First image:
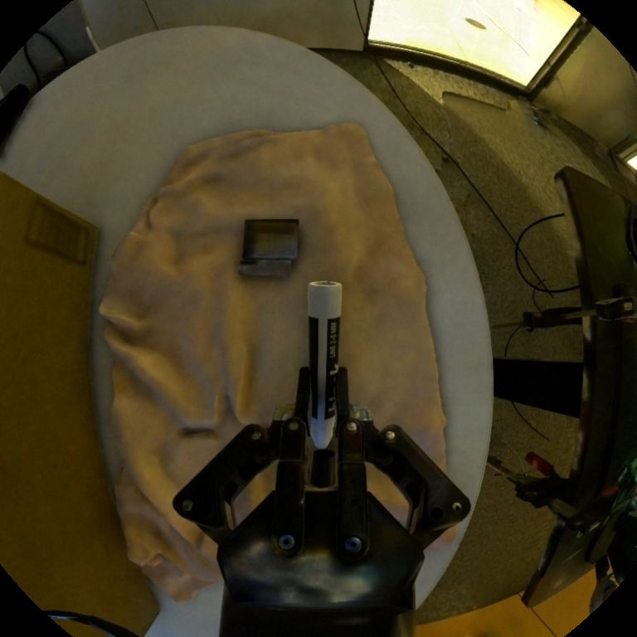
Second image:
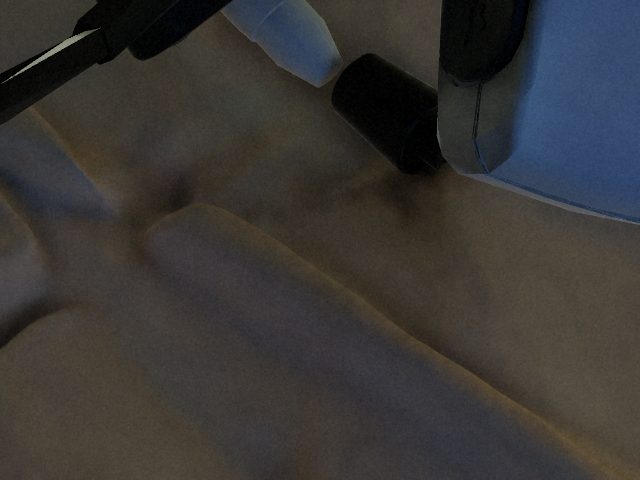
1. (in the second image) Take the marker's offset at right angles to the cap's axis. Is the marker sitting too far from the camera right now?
No
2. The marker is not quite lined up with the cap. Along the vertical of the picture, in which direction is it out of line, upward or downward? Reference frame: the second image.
Downward
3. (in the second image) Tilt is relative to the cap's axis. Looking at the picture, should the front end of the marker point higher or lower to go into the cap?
higher
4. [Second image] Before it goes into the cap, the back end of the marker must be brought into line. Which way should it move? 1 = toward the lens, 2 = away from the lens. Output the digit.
2
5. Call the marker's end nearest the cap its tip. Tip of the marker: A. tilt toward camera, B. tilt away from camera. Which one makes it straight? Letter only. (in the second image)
A
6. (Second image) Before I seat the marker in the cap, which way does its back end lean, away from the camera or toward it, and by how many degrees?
Toward the camera, by 20 degrees.
